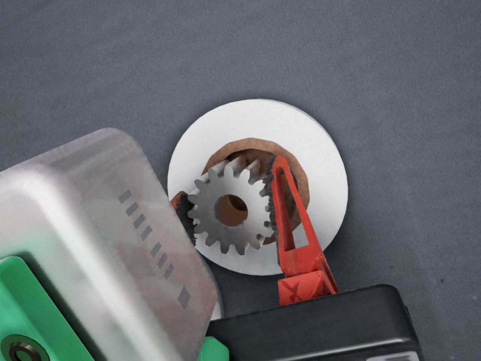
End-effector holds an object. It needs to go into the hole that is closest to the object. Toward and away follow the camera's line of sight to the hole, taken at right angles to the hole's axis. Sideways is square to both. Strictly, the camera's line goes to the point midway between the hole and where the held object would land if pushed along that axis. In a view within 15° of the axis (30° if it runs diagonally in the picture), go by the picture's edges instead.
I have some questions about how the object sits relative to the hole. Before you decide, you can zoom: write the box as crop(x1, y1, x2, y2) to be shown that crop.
crop(150, 90, 340, 280)
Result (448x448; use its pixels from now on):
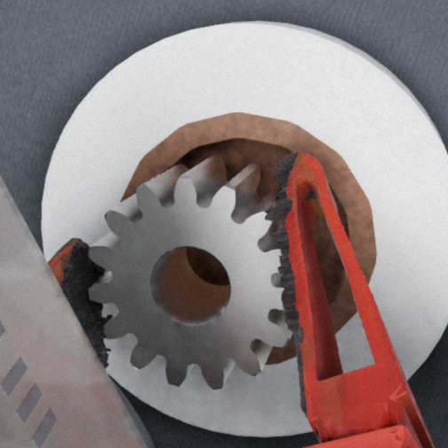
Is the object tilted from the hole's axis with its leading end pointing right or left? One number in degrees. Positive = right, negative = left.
2.7
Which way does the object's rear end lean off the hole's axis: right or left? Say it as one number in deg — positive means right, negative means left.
-2.7
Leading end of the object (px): (220, 251)
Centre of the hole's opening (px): (242, 244)
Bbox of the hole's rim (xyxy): [140, 138, 349, 342]
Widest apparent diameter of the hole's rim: 214 px
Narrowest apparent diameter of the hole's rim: 200 px
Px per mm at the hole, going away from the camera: 4.2
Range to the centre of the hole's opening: 18.5 cm
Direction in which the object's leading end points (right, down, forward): [0.23, -0.22, 0.95]
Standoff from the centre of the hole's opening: 6.8 mm
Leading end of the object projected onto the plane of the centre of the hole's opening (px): (225, 243)
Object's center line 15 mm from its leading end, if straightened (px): (205, 273)
